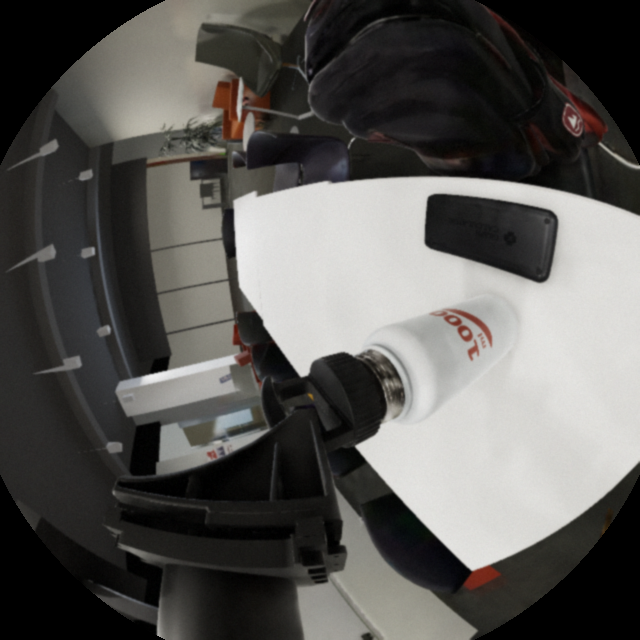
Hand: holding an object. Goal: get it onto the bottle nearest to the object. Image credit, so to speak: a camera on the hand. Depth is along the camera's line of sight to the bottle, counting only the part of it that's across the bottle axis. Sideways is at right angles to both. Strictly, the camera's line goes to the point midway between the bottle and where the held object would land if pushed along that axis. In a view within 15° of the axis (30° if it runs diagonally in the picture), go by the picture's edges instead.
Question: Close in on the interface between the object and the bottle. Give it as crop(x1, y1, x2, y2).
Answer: crop(240, 310, 430, 500)
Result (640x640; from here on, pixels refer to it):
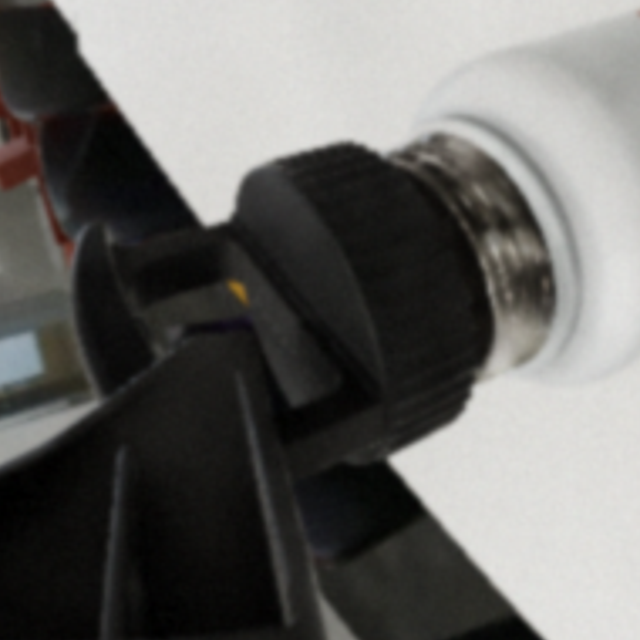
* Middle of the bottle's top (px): [413, 276]
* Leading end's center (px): [383, 287]
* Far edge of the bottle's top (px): [362, 298]
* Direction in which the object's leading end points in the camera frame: [0.90, -0.20, 0.39]
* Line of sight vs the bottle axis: 60°
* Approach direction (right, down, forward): [0.88, -0.21, 0.43]
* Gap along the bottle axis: 10.7 mm
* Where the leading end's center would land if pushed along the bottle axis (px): [421, 271]
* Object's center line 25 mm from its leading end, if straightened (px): [285, 328]
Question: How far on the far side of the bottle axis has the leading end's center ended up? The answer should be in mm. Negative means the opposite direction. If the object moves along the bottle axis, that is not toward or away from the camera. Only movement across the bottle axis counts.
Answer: -4.7
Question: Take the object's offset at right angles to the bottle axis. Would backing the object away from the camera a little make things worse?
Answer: No
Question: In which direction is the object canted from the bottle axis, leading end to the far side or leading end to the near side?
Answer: Near side
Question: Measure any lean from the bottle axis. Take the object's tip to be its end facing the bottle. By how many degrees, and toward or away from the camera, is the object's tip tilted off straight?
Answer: 2 degrees, toward the camera.
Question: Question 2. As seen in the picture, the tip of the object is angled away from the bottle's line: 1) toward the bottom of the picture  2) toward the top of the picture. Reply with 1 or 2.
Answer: 1
